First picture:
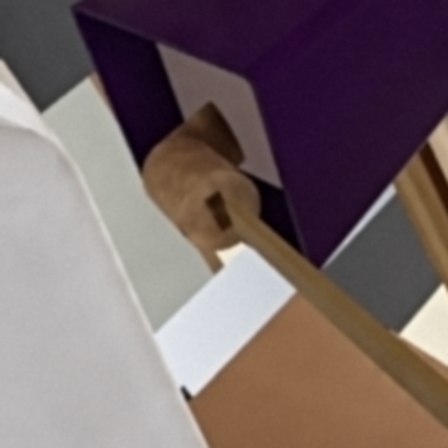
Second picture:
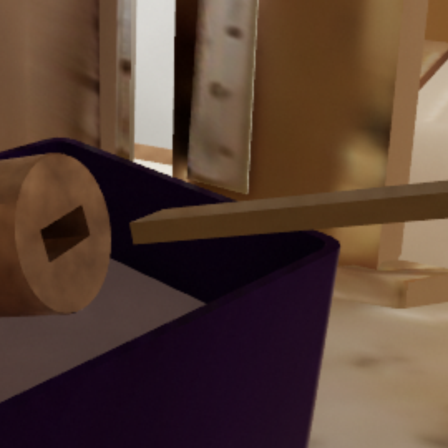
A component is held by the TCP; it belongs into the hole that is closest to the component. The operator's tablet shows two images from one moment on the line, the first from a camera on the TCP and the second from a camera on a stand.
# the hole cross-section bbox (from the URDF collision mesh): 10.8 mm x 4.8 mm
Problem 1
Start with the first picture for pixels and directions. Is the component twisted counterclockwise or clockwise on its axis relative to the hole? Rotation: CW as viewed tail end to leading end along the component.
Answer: clockwise
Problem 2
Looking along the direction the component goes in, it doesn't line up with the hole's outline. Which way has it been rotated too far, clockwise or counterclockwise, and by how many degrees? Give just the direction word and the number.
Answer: clockwise 8
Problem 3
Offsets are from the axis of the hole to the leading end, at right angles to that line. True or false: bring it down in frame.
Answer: True
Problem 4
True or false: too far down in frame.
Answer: False
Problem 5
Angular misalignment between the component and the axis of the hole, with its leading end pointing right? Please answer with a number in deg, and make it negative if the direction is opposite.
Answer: 0
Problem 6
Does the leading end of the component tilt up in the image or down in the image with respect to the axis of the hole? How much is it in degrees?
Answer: up, 1°
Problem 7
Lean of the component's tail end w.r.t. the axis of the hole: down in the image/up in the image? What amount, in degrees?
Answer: down, 1°
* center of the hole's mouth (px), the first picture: (220, 211)
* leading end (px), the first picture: (235, 215)
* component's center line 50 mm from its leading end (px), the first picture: (325, 297)
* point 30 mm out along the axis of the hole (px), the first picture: (265, 251)
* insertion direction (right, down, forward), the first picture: [-0.46, -0.25, 0.85]
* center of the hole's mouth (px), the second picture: (66, 232)
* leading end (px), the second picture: (148, 226)
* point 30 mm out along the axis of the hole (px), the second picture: (256, 215)
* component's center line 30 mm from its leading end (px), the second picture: (352, 207)
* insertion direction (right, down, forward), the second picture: [-0.86, 0.10, 0.50]
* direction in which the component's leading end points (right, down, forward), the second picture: [-0.85, 0.10, 0.51]
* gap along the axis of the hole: 12.0 mm
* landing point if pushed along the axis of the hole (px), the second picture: (78, 232)
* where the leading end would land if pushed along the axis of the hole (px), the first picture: (219, 201)
